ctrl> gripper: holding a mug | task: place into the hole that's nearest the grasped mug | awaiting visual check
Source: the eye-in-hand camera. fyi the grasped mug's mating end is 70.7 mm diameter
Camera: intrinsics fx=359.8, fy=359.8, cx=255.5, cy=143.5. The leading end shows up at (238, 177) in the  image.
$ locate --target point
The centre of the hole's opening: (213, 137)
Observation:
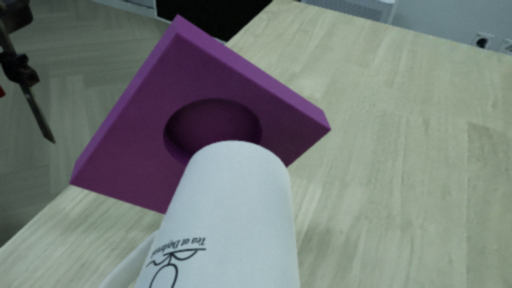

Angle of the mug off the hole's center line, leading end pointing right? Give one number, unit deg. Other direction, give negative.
13.2
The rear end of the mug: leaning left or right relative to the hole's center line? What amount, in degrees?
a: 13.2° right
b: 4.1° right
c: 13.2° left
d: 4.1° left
c
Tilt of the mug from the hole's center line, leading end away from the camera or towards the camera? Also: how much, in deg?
Away, 4.3°
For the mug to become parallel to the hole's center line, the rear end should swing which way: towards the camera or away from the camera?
Away
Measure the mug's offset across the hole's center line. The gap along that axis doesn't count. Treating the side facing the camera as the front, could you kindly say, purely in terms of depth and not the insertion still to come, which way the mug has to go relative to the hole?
Toward the front
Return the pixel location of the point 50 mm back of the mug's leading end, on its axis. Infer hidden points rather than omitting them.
(227, 241)
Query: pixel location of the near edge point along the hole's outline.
(208, 98)
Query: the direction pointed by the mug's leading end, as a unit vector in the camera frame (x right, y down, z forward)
[0.09, -0.65, 0.76]
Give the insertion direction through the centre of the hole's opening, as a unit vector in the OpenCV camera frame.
[-0.14, -0.69, 0.71]
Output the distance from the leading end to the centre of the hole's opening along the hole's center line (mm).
38 mm
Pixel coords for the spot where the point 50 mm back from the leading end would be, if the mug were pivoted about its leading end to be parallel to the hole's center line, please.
(248, 244)
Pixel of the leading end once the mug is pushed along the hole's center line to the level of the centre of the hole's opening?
(233, 138)
